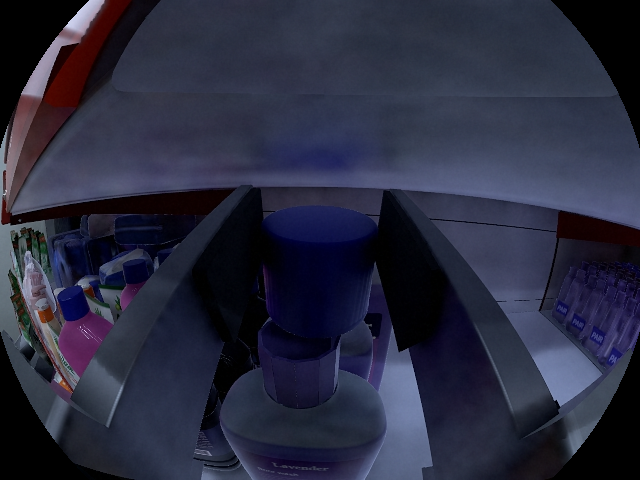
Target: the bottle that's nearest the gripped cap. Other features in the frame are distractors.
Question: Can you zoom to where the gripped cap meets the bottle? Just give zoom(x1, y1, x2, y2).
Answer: zoom(220, 210, 430, 420)
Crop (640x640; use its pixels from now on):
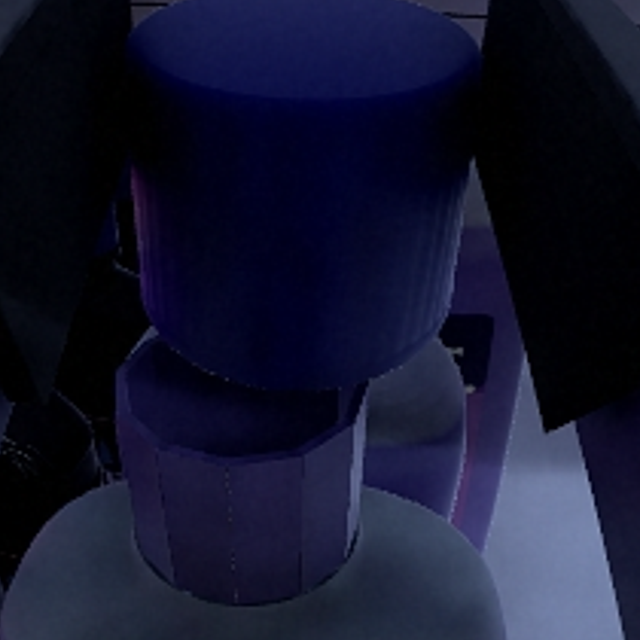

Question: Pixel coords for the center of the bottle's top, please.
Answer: (238, 381)

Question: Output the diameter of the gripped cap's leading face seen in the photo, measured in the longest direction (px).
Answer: 308

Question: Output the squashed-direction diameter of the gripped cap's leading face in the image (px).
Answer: 196

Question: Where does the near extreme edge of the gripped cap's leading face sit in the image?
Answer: (303, 392)

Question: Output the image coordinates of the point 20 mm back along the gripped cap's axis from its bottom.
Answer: (300, 138)

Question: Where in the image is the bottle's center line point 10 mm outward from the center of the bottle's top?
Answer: (236, 316)

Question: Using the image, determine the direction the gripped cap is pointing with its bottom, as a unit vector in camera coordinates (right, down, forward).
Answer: [-0.03, 0.92, 0.40]

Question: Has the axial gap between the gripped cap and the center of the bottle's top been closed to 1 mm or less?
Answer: No

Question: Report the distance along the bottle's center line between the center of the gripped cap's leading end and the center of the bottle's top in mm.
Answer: 13.4 mm

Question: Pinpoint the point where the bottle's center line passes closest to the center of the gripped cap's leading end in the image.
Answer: (235, 293)

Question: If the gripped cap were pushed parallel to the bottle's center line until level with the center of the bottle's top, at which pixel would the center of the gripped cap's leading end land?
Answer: (295, 363)

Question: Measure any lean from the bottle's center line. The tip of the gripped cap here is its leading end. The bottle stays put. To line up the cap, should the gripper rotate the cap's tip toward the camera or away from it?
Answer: Rotate the tip 11° toward the camera.

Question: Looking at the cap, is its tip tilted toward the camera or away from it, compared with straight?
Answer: away

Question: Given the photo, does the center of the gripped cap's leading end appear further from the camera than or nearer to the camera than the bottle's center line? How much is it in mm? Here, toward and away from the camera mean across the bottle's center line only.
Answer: 3.9 mm further

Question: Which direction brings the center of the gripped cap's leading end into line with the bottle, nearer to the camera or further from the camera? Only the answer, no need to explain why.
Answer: Nearer
